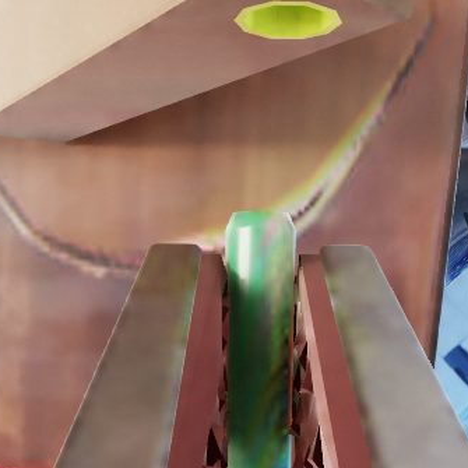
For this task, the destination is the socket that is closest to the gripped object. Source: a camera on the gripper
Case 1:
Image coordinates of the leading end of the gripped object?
[260, 213]

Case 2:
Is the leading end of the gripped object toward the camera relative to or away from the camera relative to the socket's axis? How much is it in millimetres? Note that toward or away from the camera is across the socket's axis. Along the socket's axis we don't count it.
Toward, 2 mm

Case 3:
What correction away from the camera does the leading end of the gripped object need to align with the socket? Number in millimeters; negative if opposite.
2
